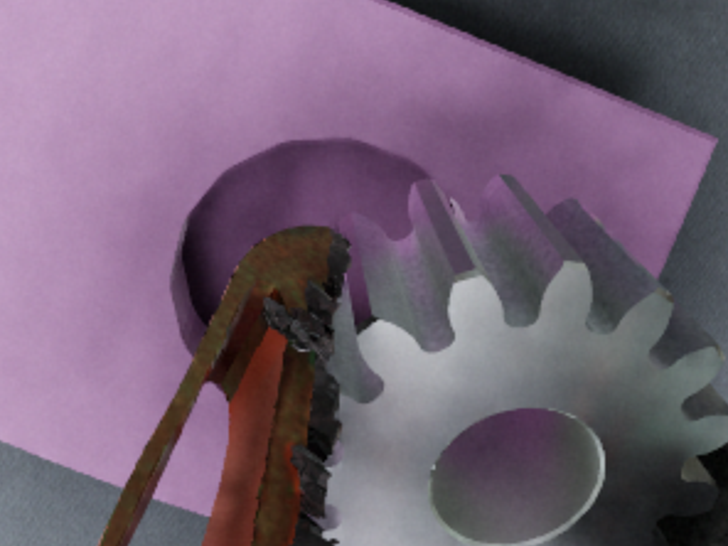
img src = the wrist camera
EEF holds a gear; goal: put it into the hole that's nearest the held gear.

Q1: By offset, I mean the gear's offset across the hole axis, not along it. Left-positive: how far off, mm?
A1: -14.8 mm
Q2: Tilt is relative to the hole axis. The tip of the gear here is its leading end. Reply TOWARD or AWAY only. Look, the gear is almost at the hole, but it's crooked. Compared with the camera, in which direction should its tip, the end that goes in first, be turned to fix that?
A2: AWAY
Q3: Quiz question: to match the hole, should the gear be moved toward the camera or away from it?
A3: Away from it
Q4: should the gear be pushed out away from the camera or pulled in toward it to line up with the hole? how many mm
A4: pushed out away from the camera, 1.7 mm
